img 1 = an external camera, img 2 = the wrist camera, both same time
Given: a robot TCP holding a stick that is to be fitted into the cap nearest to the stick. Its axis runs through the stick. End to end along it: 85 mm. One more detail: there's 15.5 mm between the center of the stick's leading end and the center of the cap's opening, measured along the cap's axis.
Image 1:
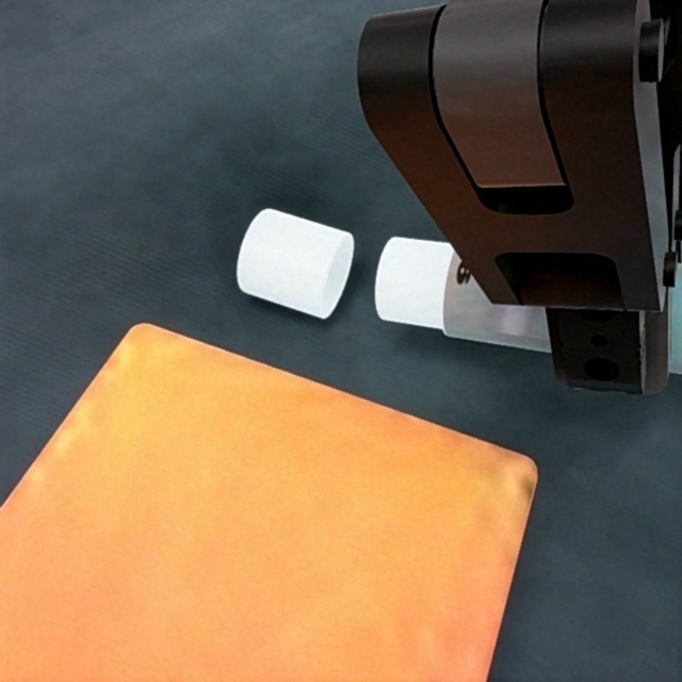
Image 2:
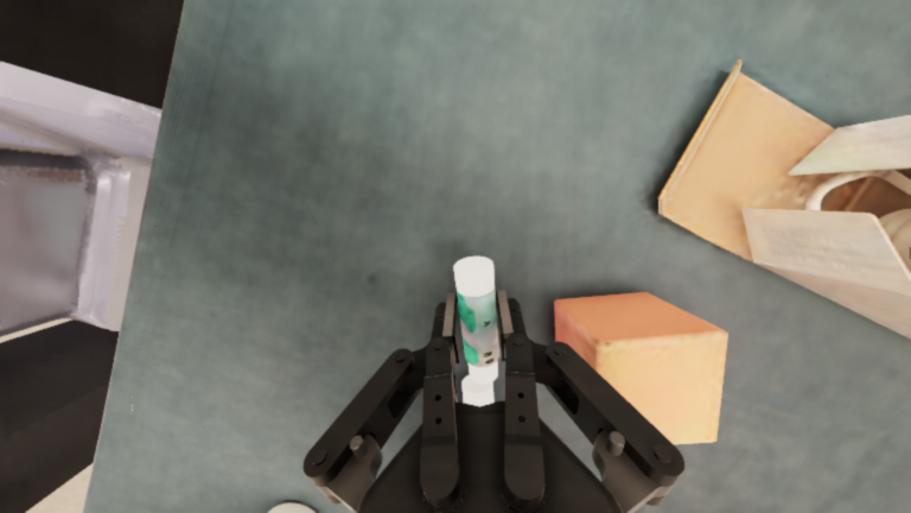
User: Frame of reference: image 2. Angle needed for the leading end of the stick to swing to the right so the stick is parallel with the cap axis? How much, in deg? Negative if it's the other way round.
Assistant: -1

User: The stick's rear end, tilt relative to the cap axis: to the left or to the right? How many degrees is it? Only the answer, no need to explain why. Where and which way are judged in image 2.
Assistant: Left, 1°

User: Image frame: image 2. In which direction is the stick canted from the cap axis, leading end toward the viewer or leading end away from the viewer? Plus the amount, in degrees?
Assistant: Away, 12°

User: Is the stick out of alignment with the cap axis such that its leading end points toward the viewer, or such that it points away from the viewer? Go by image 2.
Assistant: Away

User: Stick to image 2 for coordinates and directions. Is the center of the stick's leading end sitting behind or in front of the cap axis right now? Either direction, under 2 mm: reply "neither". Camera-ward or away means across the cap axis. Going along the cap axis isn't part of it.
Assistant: In front

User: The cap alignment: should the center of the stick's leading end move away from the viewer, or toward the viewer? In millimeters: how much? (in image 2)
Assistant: Away, 11 mm
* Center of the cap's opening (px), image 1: (337, 276)
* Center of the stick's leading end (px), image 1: (389, 278)
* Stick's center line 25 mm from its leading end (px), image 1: (491, 292)
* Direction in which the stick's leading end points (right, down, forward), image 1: [-0.92, -0.16, 0.36]
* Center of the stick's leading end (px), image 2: (483, 372)
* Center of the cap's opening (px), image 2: (477, 382)
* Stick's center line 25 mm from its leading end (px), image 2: (481, 344)
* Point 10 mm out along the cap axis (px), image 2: (476, 370)
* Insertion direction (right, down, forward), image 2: [0.08, 0.98, 0.20]
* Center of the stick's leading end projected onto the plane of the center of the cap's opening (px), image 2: (485, 392)
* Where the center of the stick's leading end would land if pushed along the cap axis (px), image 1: (330, 259)

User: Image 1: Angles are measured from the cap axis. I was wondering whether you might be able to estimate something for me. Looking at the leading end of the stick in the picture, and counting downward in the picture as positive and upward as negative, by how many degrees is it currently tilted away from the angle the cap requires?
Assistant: +9°

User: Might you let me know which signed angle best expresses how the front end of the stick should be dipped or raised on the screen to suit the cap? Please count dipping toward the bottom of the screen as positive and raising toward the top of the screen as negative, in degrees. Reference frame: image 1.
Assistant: -9°
